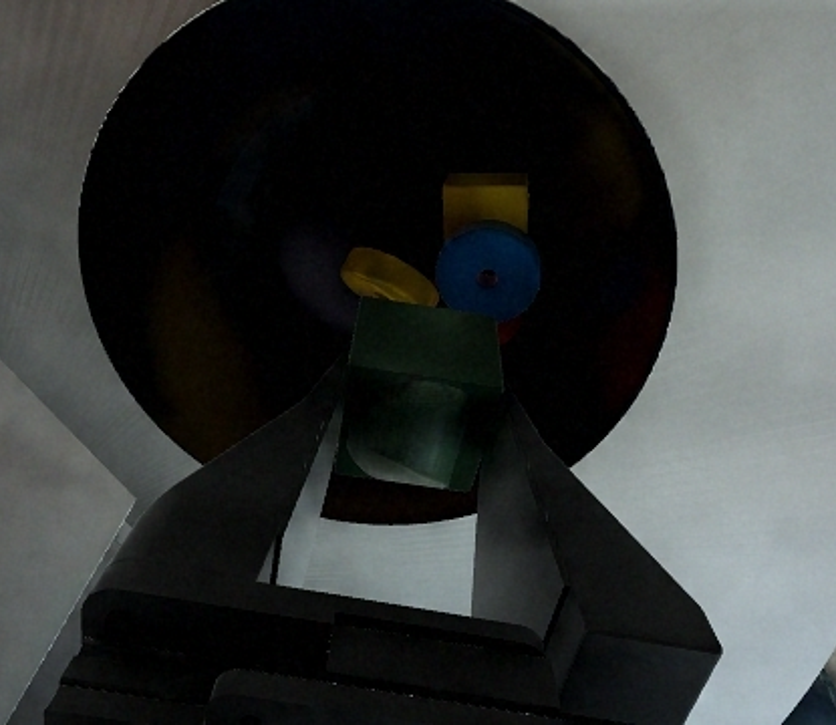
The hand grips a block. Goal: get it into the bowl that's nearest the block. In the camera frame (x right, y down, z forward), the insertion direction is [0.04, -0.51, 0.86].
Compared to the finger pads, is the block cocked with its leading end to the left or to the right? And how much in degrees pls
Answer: 2° left

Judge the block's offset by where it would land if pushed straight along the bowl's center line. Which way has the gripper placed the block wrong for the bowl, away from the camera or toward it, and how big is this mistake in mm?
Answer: Away from the camera, 8 mm.

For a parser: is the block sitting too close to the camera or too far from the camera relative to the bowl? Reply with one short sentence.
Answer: It is too far from the camera.

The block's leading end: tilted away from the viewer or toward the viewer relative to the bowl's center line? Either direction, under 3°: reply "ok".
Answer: Toward

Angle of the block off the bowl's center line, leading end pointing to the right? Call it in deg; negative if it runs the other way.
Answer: -1

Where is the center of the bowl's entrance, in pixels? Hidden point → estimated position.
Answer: (374, 310)

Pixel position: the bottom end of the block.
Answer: (417, 359)

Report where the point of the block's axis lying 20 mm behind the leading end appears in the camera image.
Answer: (415, 406)

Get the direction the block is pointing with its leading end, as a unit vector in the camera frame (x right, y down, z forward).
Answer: [0.04, -0.61, 0.79]

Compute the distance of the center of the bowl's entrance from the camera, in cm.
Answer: 19.1 cm

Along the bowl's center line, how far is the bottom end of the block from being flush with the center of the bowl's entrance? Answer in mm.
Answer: 11 mm

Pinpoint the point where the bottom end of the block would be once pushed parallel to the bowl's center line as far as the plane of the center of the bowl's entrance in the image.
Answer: (418, 341)
